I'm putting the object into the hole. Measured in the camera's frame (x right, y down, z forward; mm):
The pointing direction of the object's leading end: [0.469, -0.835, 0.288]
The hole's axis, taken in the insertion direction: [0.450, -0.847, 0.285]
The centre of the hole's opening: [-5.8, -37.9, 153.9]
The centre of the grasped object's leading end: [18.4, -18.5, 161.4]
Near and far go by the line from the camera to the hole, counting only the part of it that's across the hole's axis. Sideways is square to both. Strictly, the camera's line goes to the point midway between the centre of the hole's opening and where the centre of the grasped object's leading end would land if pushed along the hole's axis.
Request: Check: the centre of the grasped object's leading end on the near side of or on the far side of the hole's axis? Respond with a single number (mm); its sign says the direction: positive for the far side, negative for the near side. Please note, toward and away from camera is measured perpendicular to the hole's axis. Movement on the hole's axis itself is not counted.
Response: 7.1

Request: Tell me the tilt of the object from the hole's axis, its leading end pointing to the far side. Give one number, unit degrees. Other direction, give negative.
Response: 0

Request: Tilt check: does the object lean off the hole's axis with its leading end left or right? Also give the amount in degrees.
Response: right, 1°

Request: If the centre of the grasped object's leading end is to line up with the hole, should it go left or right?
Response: left
